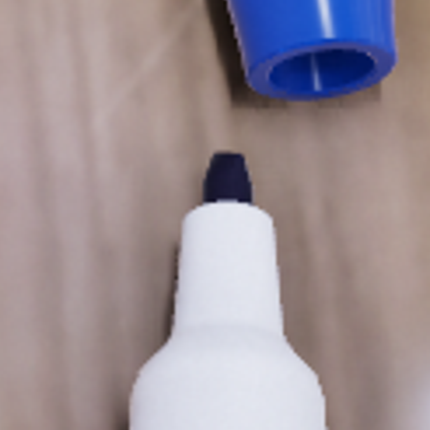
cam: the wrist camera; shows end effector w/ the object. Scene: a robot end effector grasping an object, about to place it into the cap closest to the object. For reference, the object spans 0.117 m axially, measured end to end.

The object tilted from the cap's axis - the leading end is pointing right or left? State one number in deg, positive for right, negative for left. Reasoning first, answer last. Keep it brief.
Leading end at (222,146)
20 mm back along its center line: (221,331)
If it were straight, that would be at (247,340)
The difference has a component of 22.9 px left
At about 10.42 px/mm, that's 22.9 / 10.42 = 2.2 mm
Its back end leans asin(2.2 / 20) = 6° that way, so its leading end points right
=> 6
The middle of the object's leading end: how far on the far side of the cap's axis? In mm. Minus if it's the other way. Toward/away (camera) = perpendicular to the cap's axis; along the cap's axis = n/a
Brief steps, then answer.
Leading end at (222,146), cap at (322,72)
Gap along the axis ≈ 5.3 mm
Pushed straight in, it lands at (216,98)
Its miss has a component of 12.3 px to the far side
Scale that way ≈ 3.71 px/mm
Offset = 12.3 / 3.71 = 3.3 mm
=> 3.3
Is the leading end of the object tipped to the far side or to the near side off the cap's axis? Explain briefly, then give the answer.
If it were straight, the object would be seen about 70° from end-on
It's seen about 61° from end-on
Its back end leans 70 - 61 = 9° to the near side, so its leading end points to the far side
=> Far side
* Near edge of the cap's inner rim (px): (320,51)
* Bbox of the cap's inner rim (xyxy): [270, 50, 375, 92]
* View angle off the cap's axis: 68°
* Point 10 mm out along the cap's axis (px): (336,166)
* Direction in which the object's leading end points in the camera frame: [0.05, -0.81, 0.59]
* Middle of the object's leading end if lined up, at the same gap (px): (329,121)
